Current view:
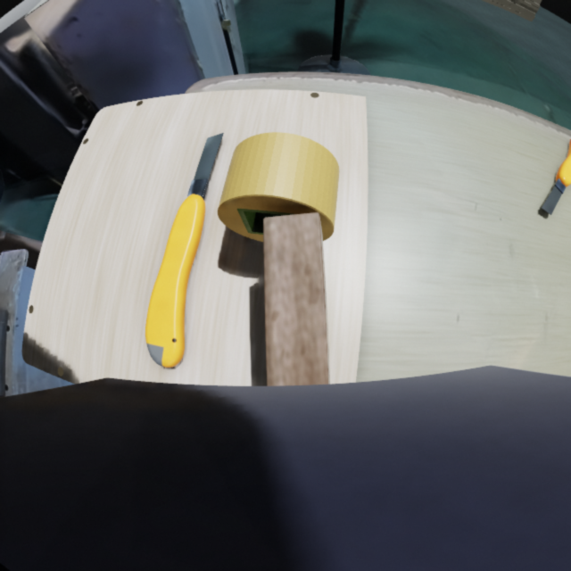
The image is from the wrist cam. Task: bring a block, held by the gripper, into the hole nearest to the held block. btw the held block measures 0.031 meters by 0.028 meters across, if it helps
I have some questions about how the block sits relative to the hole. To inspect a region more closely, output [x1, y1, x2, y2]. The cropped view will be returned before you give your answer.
[110, 110, 390, 390]
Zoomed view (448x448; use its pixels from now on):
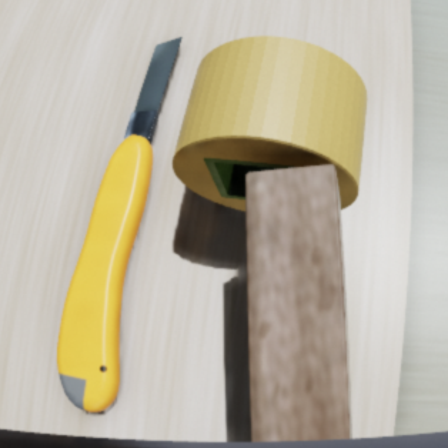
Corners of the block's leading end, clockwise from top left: (244, 171), (334, 162), (339, 192), (261, 199)
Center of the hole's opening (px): (264, 184)
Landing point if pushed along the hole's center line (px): (297, 168)

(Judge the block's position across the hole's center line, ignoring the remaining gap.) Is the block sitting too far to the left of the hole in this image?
No

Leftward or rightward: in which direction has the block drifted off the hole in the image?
Rightward
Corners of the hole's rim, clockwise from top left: (213, 162), (307, 171), (308, 204), (227, 195)
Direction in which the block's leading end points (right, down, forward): [-0.03, -0.98, 0.19]
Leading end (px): (295, 182)

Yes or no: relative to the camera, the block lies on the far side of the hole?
No

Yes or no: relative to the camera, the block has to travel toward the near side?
No

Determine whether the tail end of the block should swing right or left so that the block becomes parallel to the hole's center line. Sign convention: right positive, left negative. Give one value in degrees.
-10
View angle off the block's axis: 67°

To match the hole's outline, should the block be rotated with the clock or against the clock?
with

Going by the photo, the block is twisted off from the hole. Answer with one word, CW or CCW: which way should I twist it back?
CW
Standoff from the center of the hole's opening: 6 mm
